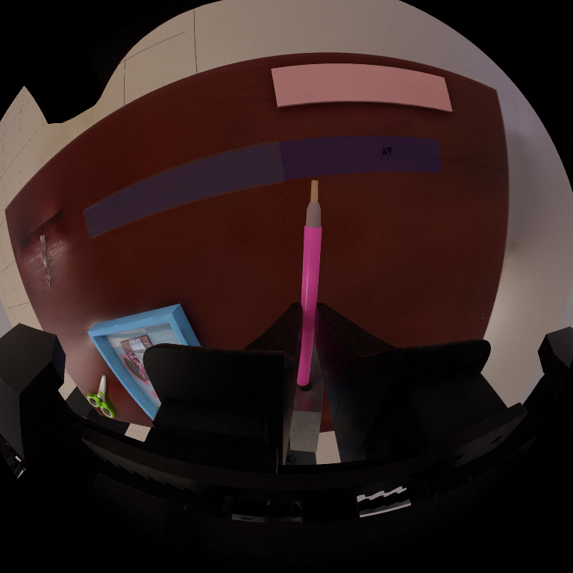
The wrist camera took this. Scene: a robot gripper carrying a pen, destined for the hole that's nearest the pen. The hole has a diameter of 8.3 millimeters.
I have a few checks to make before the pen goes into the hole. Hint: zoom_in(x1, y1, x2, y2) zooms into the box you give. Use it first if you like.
zoom_in(250, 320, 350, 420)
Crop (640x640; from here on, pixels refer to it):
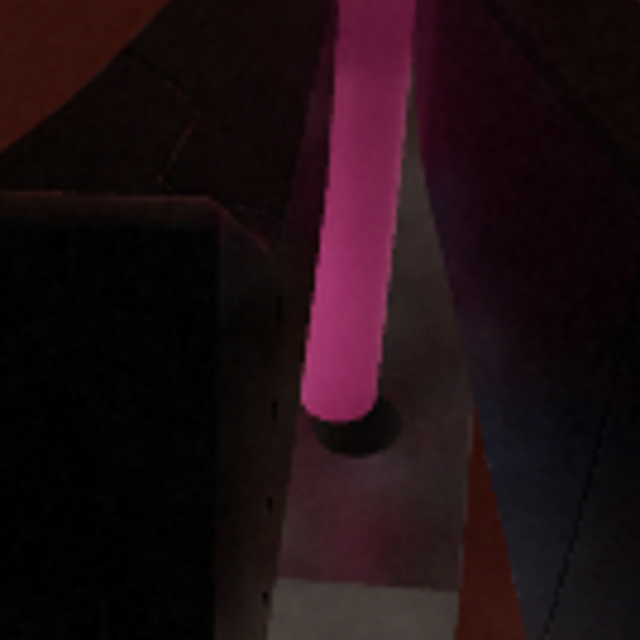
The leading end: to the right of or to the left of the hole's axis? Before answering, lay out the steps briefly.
Leading end at (337, 393), hole at (356, 424)
Gap along the axis ≈ 2.1 mm
Pushed straight in, it lands at (337, 408)
Its miss has a component of 19.9 px left
Scale that way ≈ 10.71 px/mm
Offset = 19.9 / 10.71 = 1.9 mm
=> Left
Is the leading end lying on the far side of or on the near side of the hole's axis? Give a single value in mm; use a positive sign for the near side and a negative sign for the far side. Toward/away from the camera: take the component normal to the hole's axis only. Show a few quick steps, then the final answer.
Leading end at (337, 393), hole at (356, 424)
Gap along the axis ≈ 2.1 mm
Pushed straight in, it lands at (337, 408)
Its miss has a component of 15.6 px to the far side
Scale that way ≈ 7.75 px/mm
Offset = 15.6 / 7.75 = 2.0 mm
=> -2.0
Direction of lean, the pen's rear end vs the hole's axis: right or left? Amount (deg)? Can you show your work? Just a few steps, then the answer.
Leading end at (337, 393)
30 mm back along its center line: (358, 146)
If it were straight, that would be at (338, 143)
The difference has a component of 20.6 px right
At about 12.36 px/mm, that's 20.6 / 12.36 = 1.7 mm
Its rear end leans asin(1.7 / 30) = 3° that way, so its leading end points left
=> Right, 3 deg
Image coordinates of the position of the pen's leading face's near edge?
(336, 421)
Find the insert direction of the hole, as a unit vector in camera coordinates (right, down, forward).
[0.04, 0.92, 0.40]
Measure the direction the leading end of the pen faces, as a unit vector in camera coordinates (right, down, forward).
[-0.02, 0.91, 0.41]
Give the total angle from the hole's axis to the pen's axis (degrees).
3 deg
